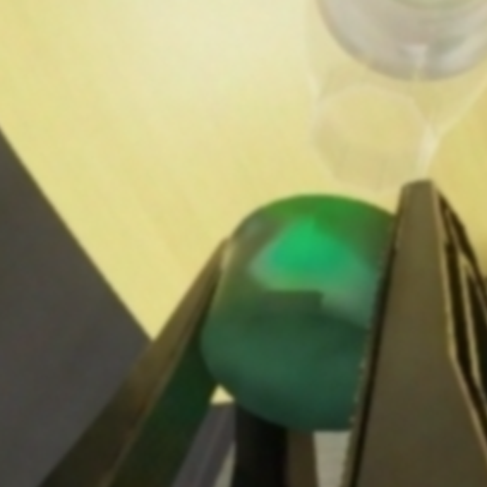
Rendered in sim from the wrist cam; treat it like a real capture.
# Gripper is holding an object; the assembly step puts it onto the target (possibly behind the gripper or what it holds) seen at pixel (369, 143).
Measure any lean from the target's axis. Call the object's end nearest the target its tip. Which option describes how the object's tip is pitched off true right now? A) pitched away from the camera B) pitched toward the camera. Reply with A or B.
B
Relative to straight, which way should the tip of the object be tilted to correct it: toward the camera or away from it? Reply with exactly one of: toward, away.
away
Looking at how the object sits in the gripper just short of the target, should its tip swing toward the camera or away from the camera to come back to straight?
Its tip should swing 3° away from the camera.
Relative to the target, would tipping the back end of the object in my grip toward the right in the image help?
No
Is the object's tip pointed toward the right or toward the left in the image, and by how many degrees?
Toward the left, 5°
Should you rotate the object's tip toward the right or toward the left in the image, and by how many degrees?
Toward the right, 5°
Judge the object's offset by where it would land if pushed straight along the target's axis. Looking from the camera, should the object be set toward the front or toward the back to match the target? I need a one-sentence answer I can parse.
It should be set toward the front.
